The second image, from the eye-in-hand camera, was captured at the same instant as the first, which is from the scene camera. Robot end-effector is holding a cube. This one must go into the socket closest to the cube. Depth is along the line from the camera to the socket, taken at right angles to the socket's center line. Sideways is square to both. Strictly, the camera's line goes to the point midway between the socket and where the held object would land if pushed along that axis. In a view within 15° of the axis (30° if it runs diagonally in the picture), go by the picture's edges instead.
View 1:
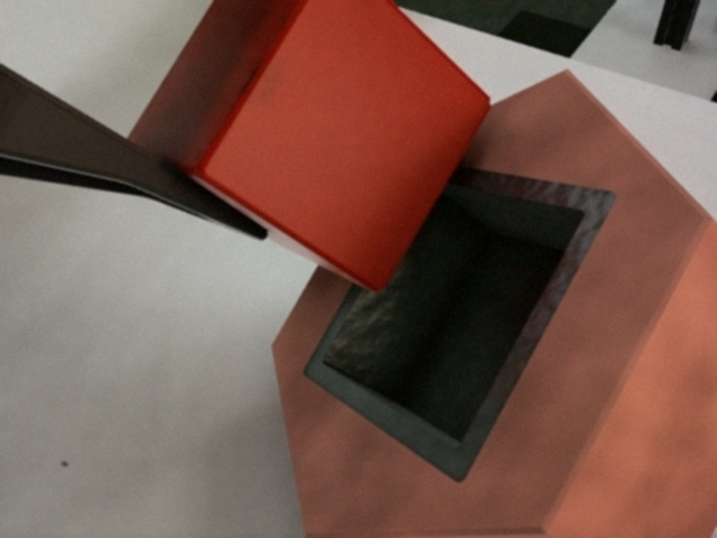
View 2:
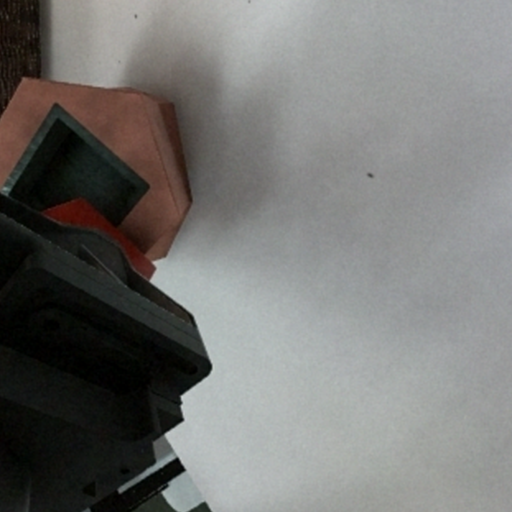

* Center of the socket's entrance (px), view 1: (438, 295)
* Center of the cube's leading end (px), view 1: (378, 181)
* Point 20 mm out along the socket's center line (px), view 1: (374, 251)
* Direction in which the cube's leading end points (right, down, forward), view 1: [0.69, 0.46, 0.56]
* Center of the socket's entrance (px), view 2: (67, 192)
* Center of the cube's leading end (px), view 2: (89, 266)
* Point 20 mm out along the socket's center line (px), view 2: (51, 197)
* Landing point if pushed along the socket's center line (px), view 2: (93, 262)
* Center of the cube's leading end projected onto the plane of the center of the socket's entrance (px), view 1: (396, 195)
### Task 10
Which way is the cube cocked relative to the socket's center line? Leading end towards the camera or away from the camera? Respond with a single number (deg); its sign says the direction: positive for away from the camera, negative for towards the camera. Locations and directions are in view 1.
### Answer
0
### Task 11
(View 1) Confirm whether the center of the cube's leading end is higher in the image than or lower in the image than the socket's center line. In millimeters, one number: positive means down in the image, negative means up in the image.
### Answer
-12.9
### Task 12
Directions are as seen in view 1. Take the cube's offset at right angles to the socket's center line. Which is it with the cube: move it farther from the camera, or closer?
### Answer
Move it closer to the camera, 36.0 mm.
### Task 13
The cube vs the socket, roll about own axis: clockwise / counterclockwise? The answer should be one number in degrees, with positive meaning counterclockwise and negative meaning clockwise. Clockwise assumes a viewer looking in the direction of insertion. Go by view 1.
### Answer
-1
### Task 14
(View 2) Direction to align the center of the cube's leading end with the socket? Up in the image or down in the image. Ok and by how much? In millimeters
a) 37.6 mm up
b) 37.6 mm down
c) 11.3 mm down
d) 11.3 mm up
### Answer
a
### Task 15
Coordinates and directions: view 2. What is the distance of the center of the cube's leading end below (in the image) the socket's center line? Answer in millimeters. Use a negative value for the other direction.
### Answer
37.6
